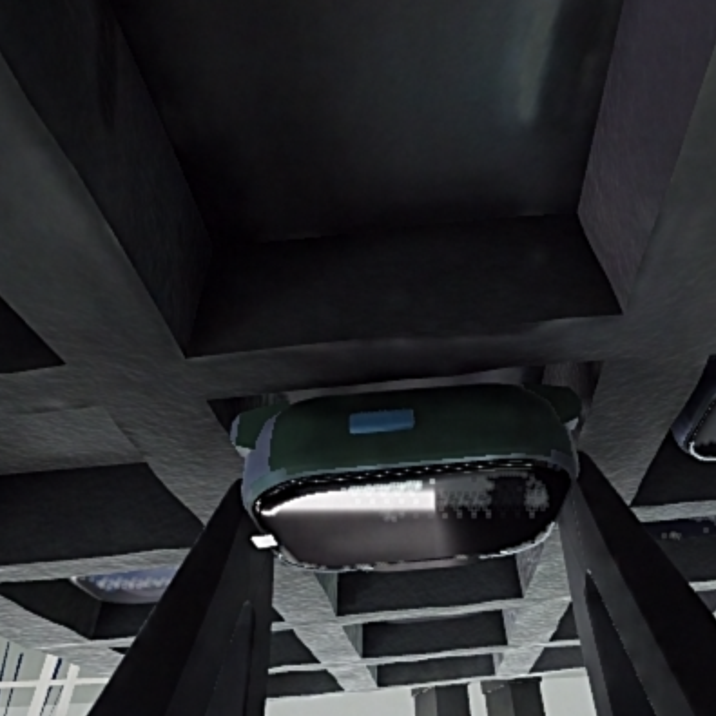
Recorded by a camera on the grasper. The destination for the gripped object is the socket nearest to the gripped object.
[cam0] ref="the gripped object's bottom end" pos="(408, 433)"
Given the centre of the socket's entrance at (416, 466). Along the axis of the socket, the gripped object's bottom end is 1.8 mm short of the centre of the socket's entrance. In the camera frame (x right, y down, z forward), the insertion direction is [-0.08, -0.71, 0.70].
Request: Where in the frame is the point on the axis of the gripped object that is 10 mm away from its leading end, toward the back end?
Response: (413, 496)
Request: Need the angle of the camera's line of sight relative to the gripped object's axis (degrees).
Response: 63 degrees
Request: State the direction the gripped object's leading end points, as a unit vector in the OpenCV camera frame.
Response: [-0.08, -0.72, 0.69]
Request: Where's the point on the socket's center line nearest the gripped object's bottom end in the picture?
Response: (416, 476)
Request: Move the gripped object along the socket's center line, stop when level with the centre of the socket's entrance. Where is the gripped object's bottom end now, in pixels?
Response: (407, 423)
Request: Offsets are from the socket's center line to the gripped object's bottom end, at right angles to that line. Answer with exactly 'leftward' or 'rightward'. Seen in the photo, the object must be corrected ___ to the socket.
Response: rightward
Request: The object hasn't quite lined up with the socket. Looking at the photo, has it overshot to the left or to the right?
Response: It has overshot to the left.
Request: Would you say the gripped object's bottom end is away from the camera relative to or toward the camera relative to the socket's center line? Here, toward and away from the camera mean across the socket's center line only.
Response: toward
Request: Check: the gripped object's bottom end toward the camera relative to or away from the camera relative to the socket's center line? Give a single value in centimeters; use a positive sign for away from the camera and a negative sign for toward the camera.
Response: -1.60
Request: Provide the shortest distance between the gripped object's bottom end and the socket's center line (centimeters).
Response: 1.60 cm
